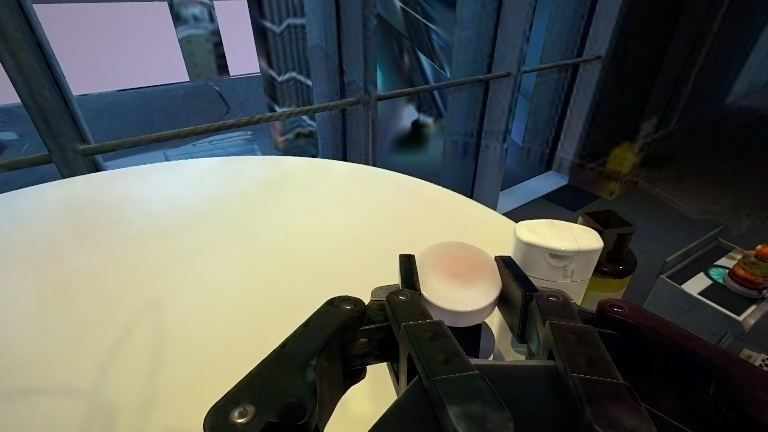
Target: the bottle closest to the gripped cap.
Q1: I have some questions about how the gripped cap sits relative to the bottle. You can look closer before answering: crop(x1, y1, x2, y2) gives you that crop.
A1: crop(330, 190, 540, 400)
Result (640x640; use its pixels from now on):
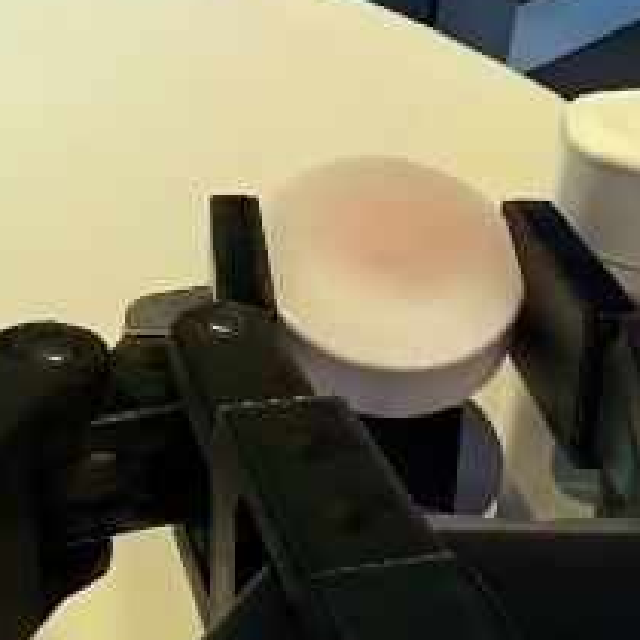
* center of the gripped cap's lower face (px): [377, 301]
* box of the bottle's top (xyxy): [282, 361, 502, 539]
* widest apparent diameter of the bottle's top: 226 px
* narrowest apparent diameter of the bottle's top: 172 px
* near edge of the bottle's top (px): [380, 537]
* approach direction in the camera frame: [0.01, 0.85, 0.53]
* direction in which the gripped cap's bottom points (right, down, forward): [0.02, 0.74, 0.67]
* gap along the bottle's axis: 24.4 mm
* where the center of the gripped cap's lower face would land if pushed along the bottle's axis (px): [364, 411]
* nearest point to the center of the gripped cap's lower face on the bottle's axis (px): [407, 332]

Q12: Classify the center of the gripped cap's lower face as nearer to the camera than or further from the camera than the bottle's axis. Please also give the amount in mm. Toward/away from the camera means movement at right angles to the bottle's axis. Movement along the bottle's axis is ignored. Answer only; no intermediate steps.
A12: further, 5.4 mm

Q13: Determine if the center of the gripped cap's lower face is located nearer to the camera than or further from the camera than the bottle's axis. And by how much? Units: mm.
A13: further, 5.4 mm

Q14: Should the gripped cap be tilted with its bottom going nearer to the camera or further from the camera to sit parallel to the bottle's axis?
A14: nearer

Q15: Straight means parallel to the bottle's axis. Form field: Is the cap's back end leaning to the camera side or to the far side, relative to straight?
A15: The back end leans 10.2° to the camera side.

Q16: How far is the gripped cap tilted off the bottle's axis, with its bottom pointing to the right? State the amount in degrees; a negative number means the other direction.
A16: -2.2

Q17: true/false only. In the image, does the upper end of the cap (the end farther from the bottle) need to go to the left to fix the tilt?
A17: true
